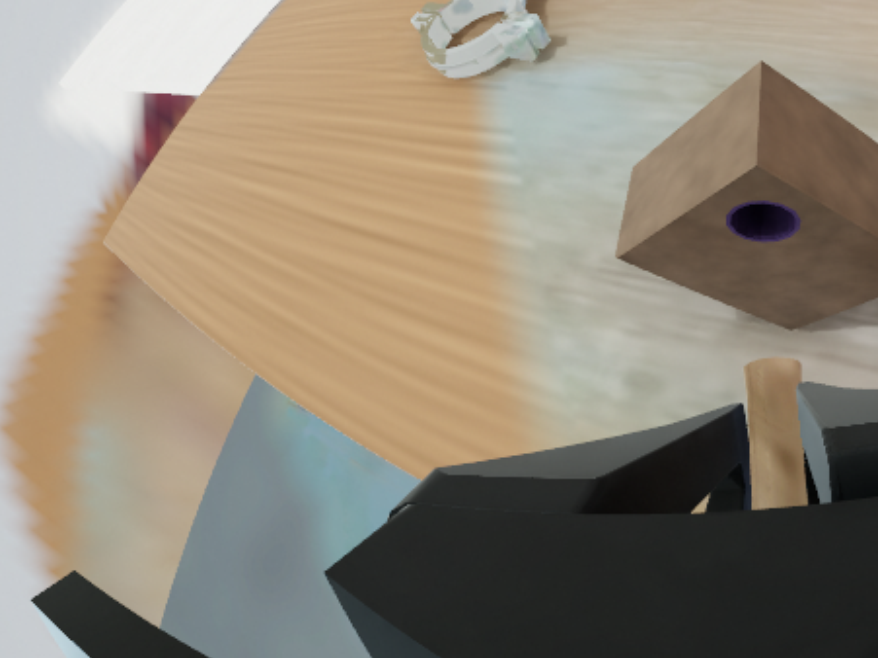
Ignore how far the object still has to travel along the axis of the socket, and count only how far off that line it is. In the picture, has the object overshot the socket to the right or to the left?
It has overshot to the right.
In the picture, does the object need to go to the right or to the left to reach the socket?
It needs to go to the left.
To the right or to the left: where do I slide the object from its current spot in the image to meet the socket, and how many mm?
To the left, 3.4 mm
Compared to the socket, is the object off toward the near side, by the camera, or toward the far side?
Toward the far side, 4.2 mm.
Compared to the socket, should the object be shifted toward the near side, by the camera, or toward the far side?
Toward the near side, 4.2 mm.
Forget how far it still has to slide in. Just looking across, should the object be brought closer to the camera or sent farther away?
closer
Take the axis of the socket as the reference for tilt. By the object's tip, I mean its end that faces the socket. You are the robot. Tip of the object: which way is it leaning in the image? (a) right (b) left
b
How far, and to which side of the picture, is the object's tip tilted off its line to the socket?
7° to the left
